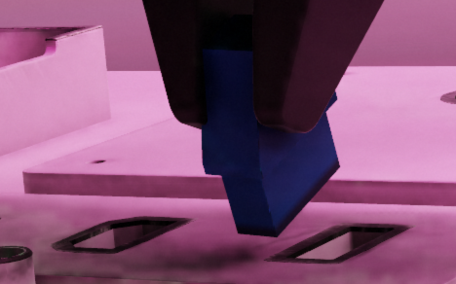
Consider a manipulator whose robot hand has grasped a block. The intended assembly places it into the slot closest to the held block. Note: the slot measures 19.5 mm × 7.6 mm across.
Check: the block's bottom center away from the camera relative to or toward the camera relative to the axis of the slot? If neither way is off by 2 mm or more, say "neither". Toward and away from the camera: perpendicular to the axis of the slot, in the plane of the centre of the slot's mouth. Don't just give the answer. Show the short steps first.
Bottom at (289,199), slot at (341,242)
Gap along the axis ≈ 6.8 mm
Pushed straight in, it lands at (293,247)
Its miss has a component of 0.9 px toward the camera
Scale that way ≈ 1.55 px/mm
Offset = 0.9 / 1.55 = 0.6 mm
So: neither
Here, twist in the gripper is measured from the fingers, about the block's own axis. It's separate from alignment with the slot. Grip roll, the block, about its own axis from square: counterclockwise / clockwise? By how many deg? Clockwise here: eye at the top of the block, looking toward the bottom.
Clockwise, 5 deg
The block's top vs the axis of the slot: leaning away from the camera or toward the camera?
Toward
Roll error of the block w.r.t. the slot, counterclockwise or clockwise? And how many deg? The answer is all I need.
Clockwise, 4 deg
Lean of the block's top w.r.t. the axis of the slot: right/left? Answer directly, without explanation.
Left
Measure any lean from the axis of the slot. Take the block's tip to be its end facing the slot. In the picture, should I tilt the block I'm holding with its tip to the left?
Yes
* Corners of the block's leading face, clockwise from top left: (301,163), (340,166), (277,237), (237,233)
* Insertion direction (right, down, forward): [0.09, 0.98, 0.19]
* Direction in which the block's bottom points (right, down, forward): [0.25, 0.85, 0.47]
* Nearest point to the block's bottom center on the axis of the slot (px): (337,195)
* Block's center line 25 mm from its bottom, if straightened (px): (274,21)
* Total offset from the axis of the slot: 6.7 mm
